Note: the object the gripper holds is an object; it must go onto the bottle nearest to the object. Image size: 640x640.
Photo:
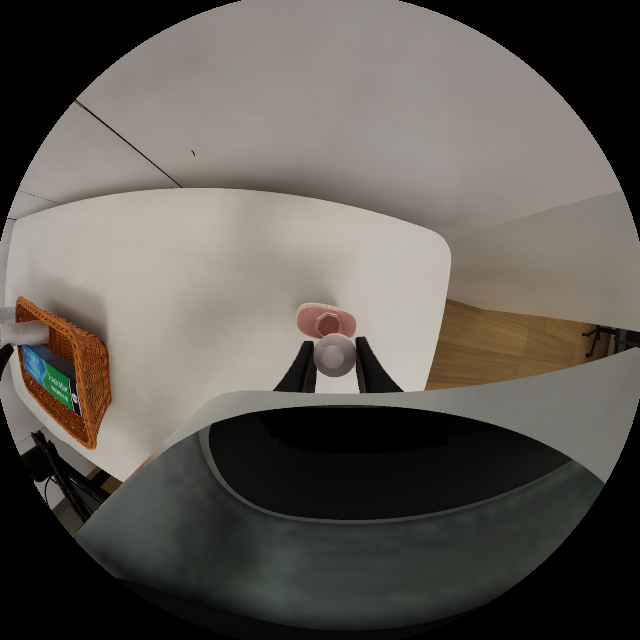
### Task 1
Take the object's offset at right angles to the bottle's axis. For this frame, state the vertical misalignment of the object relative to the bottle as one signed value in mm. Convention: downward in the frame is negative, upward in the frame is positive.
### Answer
-14.3 mm

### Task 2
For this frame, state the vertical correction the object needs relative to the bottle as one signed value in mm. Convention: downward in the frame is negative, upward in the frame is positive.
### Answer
+14.3 mm

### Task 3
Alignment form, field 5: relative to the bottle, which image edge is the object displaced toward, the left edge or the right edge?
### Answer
Right edge

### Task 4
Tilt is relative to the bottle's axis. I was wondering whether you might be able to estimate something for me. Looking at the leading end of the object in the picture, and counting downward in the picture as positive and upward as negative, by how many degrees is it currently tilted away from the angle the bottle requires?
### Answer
+4°

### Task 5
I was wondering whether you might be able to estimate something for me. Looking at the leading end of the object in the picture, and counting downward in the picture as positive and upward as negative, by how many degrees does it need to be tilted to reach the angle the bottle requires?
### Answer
-4°
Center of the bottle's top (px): (330, 327)
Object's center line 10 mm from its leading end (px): (334, 355)
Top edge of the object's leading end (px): (336, 332)
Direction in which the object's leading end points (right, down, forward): [0.12, -0.03, 0.99]

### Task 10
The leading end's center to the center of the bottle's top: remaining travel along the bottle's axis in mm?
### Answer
Can't tell exactly from nearly end-on: roughly 0 to 15 mm. A look from the side would help.
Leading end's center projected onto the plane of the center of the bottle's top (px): (333, 348)
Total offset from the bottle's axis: 14.5 mm
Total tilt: 11°
